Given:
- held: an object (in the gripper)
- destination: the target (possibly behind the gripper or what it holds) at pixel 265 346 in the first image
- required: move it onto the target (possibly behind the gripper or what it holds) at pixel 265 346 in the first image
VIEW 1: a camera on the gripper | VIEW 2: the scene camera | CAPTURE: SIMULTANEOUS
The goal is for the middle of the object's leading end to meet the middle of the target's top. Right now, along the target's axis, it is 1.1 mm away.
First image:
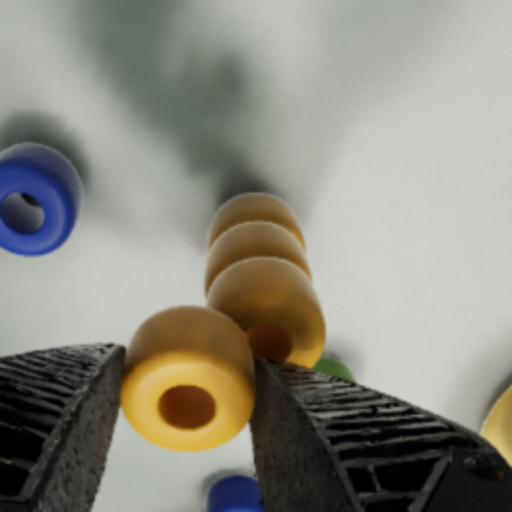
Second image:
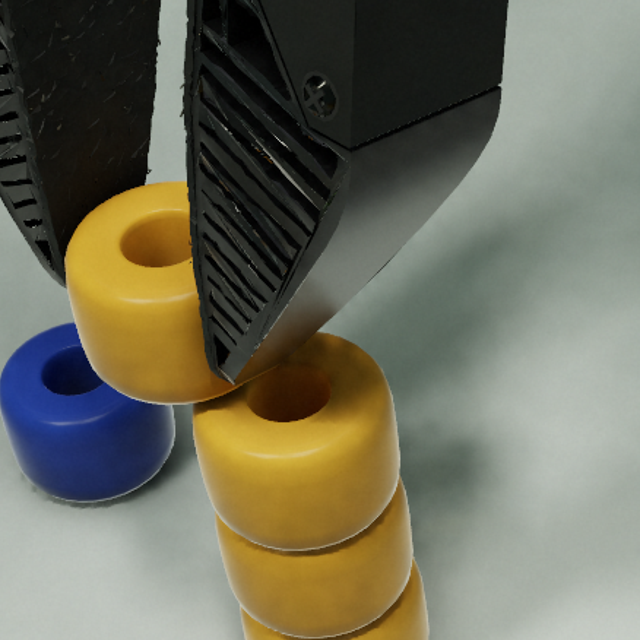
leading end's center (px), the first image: (189, 352)
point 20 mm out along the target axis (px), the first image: (274, 406)
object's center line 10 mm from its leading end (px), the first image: (188, 379)
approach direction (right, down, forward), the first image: [0.04, -0.60, 0.80]
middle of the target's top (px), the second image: (288, 390)
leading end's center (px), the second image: (186, 344)
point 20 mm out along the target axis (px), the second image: (268, 279)
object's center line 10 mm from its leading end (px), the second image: (174, 289)
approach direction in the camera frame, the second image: [0.08, 0.67, 0.74]
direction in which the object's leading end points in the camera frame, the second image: [0.07, 0.68, 0.73]
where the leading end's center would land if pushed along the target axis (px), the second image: (187, 350)
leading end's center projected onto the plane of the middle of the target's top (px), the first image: (189, 349)
